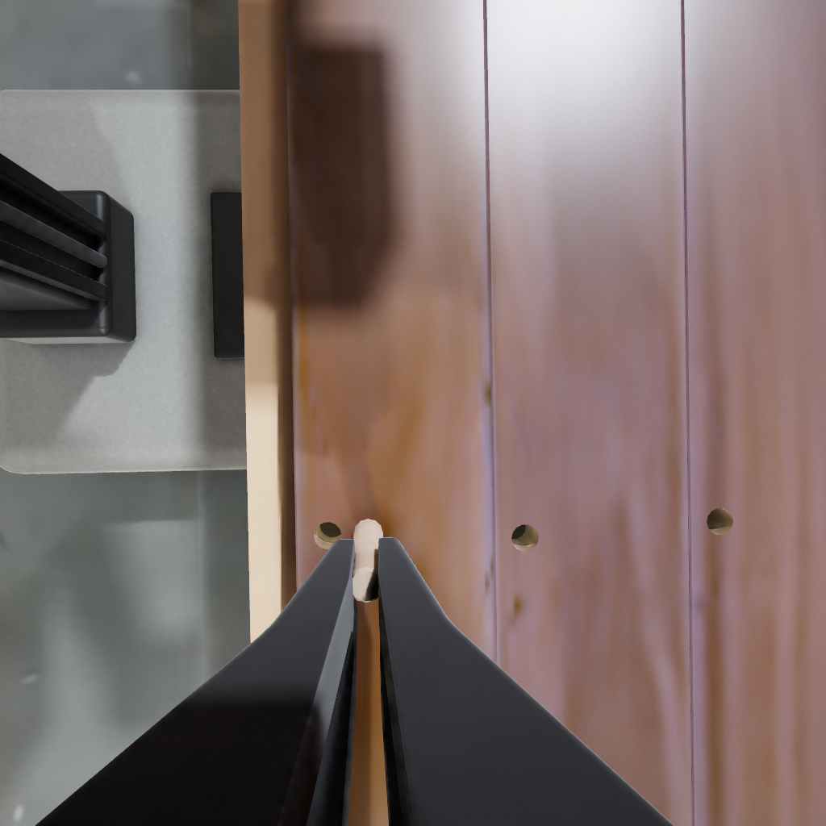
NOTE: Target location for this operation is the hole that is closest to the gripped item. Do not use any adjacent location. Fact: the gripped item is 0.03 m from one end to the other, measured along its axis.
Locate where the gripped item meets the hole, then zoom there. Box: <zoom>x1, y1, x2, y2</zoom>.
<zoom>270, 450, 430, 610</zoom>
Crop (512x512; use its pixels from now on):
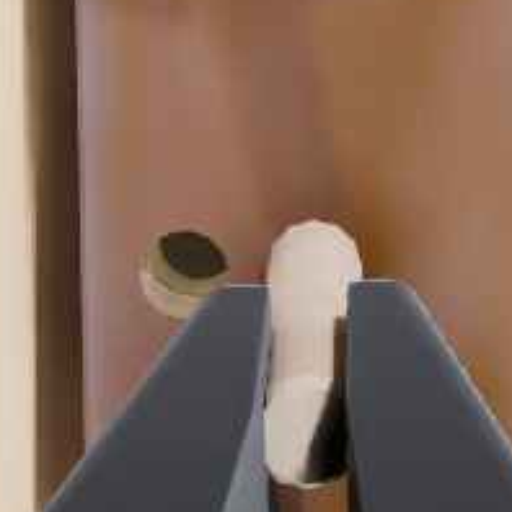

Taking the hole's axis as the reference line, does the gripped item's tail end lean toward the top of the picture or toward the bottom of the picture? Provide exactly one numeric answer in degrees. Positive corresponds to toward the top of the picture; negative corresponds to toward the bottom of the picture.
-5

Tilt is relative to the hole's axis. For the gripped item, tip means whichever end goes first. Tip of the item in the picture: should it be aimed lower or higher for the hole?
lower

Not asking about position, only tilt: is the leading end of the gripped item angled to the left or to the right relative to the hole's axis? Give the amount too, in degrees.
1 degree left

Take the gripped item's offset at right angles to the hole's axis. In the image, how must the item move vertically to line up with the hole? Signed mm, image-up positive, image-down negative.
-1.2 mm

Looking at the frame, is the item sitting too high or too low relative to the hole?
Too high

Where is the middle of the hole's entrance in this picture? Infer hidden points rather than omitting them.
(184, 274)

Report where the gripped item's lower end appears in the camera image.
(314, 263)

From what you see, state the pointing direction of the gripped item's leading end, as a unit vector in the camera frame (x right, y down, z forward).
[-0.05, -0.10, 0.99]

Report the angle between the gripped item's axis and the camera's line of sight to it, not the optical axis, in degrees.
15

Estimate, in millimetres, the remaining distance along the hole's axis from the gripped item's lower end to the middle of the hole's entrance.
Unclear when looking along the axis: probably 0 to 8 mm. A look from the side would settle it.

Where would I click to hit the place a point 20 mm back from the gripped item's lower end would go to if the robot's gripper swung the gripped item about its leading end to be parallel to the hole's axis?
(305, 335)

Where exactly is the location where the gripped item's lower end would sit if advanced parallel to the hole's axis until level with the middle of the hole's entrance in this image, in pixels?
(315, 254)
